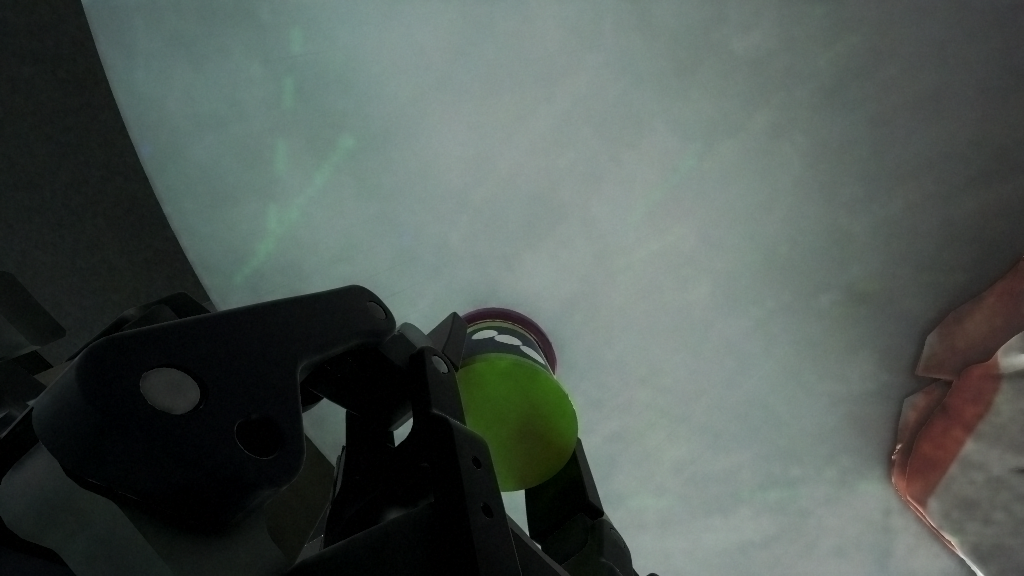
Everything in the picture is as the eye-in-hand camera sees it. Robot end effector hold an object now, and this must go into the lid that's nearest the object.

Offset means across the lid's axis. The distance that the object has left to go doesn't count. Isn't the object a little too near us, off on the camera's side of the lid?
Yes

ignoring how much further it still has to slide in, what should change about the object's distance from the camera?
make it farther

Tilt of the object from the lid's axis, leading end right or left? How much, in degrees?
3.2° left

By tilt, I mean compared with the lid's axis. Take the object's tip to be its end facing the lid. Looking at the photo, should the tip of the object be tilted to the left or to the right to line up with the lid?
To the right.

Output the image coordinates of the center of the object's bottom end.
(496, 362)

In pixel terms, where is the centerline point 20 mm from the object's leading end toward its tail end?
(495, 386)

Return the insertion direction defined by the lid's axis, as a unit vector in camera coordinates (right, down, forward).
[0.03, -0.27, 0.96]

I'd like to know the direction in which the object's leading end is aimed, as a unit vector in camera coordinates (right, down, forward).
[-0.02, -0.27, 0.96]

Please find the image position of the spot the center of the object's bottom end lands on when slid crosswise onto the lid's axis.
(495, 372)

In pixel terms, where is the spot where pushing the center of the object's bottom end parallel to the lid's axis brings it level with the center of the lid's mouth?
(497, 356)
